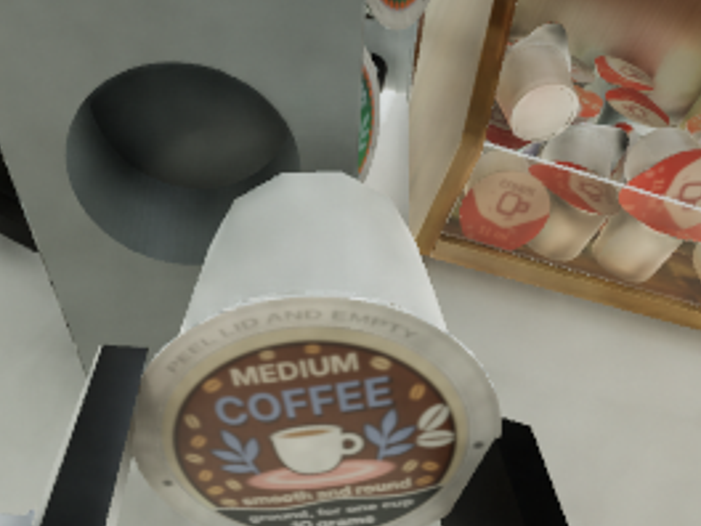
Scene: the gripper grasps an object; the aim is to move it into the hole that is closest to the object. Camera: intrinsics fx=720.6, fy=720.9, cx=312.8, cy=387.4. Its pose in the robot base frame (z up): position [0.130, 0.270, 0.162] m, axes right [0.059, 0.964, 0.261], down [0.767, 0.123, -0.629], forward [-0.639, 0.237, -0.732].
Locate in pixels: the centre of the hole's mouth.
x=185, y=176
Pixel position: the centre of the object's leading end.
x=313, y=262
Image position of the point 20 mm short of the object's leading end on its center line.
x=313, y=330
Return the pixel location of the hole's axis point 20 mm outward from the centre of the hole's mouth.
x=179, y=242
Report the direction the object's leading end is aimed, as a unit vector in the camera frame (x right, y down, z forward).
[0.00, -0.68, 0.73]
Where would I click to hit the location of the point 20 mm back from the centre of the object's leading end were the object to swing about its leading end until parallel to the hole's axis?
x=320, y=341
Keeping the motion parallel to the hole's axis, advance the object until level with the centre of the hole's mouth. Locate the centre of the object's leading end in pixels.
x=307, y=199
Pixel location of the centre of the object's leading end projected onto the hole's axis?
x=179, y=239
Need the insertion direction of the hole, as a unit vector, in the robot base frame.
[-1.00, 0.00, 0.00]
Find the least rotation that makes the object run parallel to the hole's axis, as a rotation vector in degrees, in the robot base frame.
[0, 6, 5]
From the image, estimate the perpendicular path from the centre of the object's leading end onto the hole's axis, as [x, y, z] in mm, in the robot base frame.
[0.0, -24.2, 0.0]
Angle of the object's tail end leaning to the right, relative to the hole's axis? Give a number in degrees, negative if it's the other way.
-4
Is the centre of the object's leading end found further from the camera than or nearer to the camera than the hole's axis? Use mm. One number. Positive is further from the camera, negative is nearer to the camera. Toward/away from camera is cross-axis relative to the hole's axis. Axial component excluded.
4.8
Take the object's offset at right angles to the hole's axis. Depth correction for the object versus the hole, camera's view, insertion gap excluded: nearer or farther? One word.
nearer
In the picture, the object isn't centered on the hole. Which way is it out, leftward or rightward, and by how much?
Rightward, 23.7 mm
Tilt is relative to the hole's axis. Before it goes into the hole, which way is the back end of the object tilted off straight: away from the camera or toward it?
The back end is tilted 7° toward the camera.
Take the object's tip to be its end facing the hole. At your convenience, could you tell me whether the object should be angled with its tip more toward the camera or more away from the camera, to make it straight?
Toward
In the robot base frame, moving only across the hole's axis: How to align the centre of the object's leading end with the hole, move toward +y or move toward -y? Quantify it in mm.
-y, 24.2 mm
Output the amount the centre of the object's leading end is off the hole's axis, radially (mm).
24.2 mm
